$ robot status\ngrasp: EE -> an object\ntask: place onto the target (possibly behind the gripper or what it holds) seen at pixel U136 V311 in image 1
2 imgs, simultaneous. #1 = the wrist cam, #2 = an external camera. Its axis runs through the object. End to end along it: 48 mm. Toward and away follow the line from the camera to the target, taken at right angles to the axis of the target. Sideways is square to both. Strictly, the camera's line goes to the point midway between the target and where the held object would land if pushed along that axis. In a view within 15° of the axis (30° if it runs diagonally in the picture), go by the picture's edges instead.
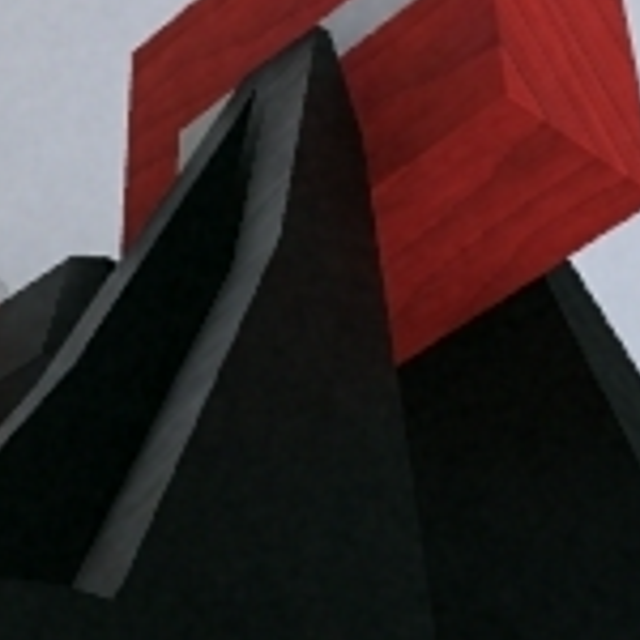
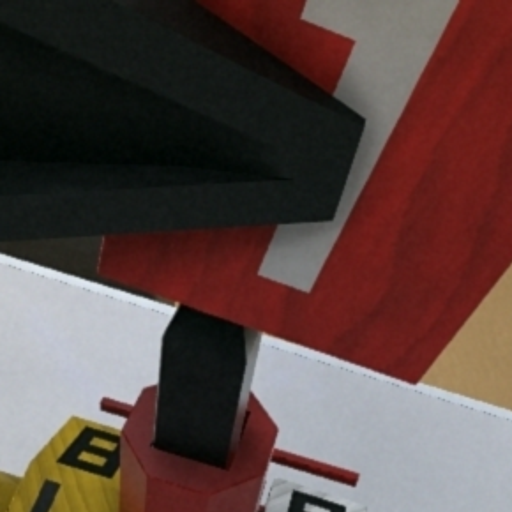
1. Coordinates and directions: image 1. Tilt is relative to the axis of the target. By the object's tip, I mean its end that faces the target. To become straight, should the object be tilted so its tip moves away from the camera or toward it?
It should be tilted so its tip moves away from the camera.
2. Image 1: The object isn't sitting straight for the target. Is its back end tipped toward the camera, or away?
Away
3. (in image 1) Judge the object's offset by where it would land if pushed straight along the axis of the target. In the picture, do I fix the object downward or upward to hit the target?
Fix it downward in the picture.
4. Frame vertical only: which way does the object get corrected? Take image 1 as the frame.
Toward the bottom
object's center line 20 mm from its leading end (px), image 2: (331, 149)
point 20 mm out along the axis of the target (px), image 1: (259, 235)
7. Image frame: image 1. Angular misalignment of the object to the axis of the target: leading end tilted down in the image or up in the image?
down
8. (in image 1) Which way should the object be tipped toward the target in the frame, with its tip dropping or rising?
rising
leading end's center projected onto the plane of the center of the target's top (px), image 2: (264, 317)
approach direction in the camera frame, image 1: [-0.68, 0.40, 0.62]
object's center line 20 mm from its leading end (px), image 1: (337, 139)
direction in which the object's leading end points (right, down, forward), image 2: [-0.29, 0.59, 0.76]
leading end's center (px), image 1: (198, 240)
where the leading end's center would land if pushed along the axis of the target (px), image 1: (162, 264)
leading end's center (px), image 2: (272, 280)
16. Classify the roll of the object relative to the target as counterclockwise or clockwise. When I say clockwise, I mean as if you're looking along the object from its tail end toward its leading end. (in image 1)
counterclockwise
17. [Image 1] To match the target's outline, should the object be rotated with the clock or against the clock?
with
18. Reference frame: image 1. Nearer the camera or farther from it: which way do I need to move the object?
Nearer the camera.
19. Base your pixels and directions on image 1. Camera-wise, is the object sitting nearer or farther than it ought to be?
farther
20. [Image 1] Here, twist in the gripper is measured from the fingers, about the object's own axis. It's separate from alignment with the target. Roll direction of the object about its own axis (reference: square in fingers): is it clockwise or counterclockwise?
counterclockwise
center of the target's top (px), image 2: (220, 296)
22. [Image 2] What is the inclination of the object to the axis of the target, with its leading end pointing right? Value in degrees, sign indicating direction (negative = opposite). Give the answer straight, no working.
-9
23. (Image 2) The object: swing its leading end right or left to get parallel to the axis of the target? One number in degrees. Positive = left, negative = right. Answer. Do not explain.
-9
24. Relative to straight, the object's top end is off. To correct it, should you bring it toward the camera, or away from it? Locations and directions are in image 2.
away
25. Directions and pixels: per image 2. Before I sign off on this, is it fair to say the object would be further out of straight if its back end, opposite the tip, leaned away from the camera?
No
